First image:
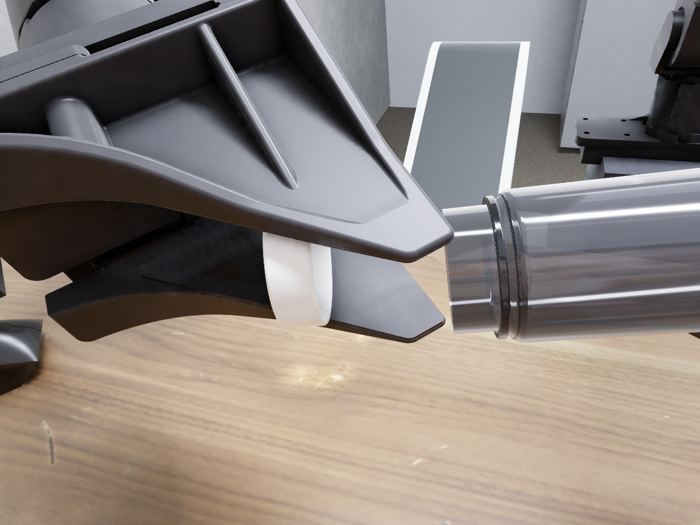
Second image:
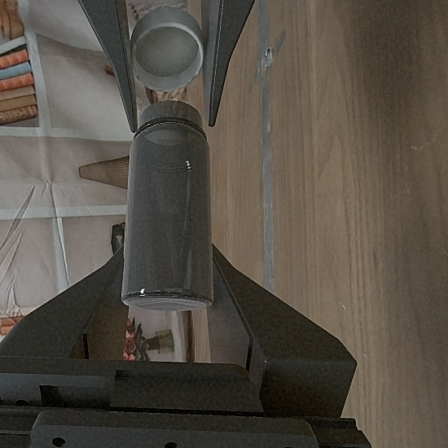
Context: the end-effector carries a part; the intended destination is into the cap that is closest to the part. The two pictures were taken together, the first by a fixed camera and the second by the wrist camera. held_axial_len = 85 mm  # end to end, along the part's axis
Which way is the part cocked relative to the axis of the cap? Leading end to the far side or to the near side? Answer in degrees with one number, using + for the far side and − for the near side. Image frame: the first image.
4.6
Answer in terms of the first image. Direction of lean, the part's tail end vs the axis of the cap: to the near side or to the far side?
Near side
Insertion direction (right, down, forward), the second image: [-0.04, -0.94, 0.33]
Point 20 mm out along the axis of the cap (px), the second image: (169, 93)
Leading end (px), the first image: (447, 271)
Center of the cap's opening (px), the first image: (322, 256)
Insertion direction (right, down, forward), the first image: [-0.99, 0.08, 0.09]
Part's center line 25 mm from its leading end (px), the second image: (169, 171)
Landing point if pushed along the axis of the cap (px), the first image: (321, 280)
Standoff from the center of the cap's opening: 31.0 mm
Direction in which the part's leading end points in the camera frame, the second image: [0.03, -0.96, 0.29]
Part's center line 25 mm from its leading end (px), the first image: (555, 261)
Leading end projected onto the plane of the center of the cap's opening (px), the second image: (166, 76)
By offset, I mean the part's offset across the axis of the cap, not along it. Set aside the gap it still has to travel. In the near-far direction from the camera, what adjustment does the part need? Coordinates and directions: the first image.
Move it farther from the camera.
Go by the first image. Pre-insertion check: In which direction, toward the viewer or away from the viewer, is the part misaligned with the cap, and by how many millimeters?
Toward the viewer, 4.8 mm
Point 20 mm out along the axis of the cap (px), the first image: (400, 249)
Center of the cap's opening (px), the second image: (167, 61)
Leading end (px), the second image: (170, 125)
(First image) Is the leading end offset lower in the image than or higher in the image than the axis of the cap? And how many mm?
6.2 mm lower
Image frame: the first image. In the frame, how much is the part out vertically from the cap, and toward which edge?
6.2 mm, toward the bottom edge
